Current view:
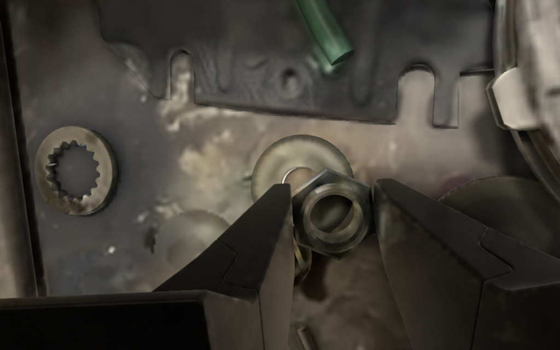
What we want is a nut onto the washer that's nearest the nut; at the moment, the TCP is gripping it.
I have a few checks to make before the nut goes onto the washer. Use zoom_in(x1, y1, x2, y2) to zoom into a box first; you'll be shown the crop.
zoom_in(210, 70, 470, 330)
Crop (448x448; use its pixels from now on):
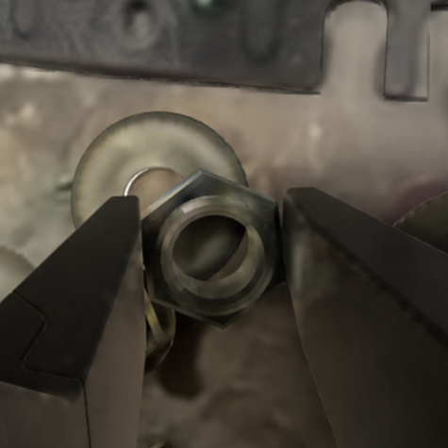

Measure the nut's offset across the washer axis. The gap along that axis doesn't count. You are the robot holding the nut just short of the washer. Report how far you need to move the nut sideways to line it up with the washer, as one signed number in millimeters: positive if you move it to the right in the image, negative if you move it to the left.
-8.9 mm

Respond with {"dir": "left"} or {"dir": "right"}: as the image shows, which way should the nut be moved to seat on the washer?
{"dir": "left"}

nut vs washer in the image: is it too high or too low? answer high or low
low

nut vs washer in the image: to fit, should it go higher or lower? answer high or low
high

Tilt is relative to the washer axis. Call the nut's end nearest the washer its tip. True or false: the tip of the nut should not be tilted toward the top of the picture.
True

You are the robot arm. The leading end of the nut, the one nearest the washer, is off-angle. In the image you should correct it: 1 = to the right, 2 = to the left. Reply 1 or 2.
1

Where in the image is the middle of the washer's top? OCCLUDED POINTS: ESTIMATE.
(157, 202)

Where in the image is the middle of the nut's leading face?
(209, 242)

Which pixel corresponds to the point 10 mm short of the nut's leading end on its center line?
(215, 257)

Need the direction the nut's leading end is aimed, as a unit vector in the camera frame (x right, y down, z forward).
[0.03, -0.13, 0.99]

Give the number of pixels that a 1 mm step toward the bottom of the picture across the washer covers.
6.2

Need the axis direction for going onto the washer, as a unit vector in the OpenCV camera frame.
[0.22, -0.07, 0.97]

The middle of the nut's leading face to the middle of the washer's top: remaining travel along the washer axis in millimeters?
Can't tell exactly from nearly end-on: probably 0 to 10 mm. A look from the side would help.

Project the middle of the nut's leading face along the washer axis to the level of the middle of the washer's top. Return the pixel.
(212, 238)

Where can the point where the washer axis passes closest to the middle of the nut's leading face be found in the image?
(151, 205)
